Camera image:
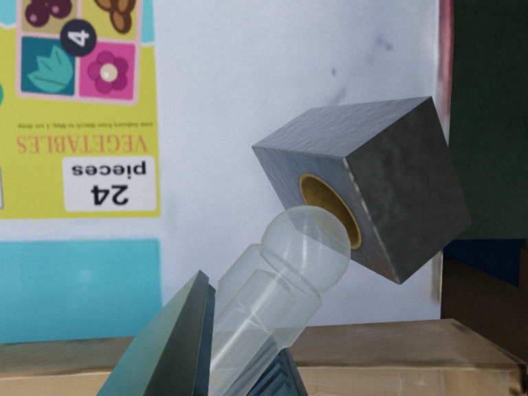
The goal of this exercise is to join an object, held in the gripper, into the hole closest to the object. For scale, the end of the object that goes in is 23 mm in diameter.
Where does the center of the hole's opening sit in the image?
(328, 211)
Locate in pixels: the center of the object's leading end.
(331, 217)
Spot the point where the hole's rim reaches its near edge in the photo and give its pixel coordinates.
(341, 201)
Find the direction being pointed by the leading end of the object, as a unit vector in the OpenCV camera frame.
[0.65, -0.72, 0.25]
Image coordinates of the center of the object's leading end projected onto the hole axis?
(322, 216)
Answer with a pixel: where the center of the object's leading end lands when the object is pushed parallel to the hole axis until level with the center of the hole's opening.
(337, 212)
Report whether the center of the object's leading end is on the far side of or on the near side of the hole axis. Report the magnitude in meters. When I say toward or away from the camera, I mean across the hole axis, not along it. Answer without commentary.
0.0053 m to the near side
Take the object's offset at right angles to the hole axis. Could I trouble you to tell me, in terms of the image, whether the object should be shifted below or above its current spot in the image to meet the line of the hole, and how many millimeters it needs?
Above, 1.8 mm
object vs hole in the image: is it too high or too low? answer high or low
low
